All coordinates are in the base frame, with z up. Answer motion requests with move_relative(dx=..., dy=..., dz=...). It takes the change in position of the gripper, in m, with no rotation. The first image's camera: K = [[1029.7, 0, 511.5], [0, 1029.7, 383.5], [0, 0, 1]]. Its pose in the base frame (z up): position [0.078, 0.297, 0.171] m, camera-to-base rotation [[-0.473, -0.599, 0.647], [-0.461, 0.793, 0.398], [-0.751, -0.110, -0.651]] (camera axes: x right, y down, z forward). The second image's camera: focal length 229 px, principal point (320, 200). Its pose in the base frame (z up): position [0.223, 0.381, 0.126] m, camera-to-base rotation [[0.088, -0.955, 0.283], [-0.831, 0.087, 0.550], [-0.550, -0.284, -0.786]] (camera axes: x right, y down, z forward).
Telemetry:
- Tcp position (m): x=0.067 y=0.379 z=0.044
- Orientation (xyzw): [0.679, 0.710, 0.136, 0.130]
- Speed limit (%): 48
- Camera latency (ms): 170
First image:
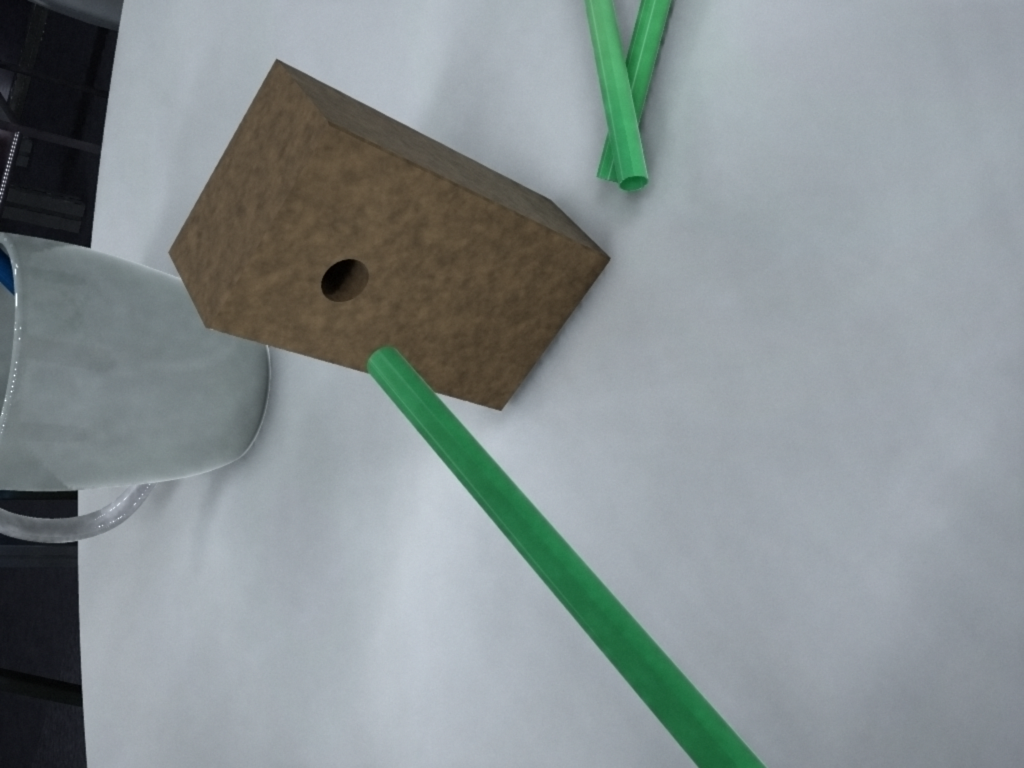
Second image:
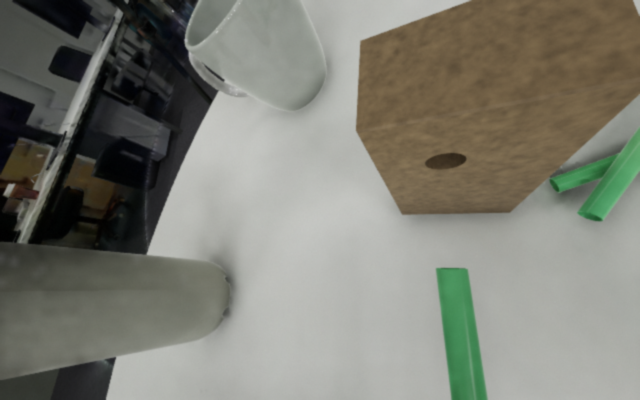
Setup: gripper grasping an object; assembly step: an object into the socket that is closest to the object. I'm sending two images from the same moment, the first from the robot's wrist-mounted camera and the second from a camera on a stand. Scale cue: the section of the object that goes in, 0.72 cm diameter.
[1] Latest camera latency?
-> 170 ms

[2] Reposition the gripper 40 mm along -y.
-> move_relative(dx=0.000, dy=-0.040, dz=0.000)
